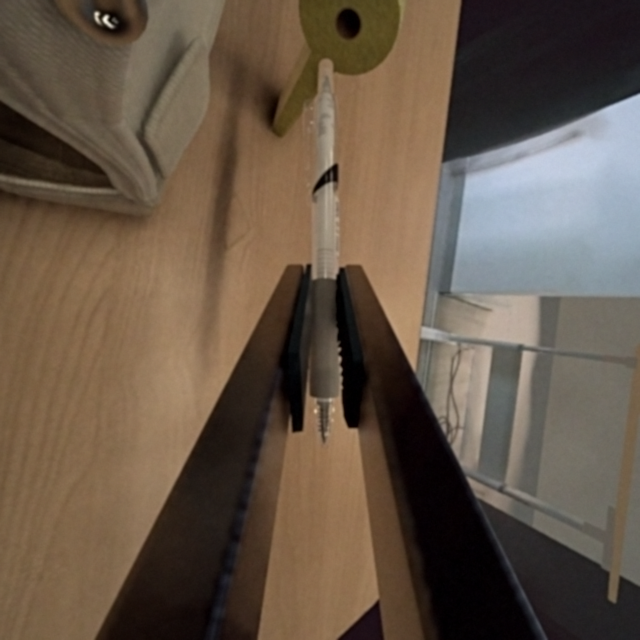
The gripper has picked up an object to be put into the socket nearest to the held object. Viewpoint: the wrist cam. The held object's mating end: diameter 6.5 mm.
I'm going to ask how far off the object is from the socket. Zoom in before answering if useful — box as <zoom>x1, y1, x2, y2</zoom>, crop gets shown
<zoom>230, 0, 400, 170</zoom>
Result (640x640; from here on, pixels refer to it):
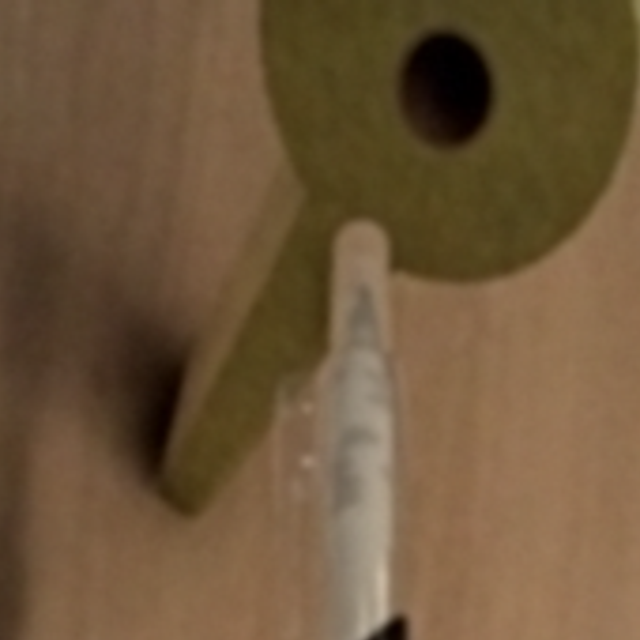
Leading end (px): [360, 246]
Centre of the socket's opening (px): [446, 91]
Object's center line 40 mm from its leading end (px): [360, 600]
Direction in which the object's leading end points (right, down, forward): [0.00, -1.00, 0.09]
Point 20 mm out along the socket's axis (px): [403, 274]
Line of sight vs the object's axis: 41°
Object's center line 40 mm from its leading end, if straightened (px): [277, 594]
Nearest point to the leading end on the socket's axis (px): [427, 173]
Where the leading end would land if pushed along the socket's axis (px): [378, 170]
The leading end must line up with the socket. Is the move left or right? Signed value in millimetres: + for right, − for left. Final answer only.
4.8
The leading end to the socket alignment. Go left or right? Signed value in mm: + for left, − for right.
-4.8
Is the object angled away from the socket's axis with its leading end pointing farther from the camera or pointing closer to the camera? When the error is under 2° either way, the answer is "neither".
Farther
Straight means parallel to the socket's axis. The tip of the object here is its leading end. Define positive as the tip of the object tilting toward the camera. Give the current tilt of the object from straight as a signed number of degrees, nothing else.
-3
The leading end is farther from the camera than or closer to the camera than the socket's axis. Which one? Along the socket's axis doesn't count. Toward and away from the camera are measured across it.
Farther
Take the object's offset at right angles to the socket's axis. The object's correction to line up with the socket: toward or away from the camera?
Toward
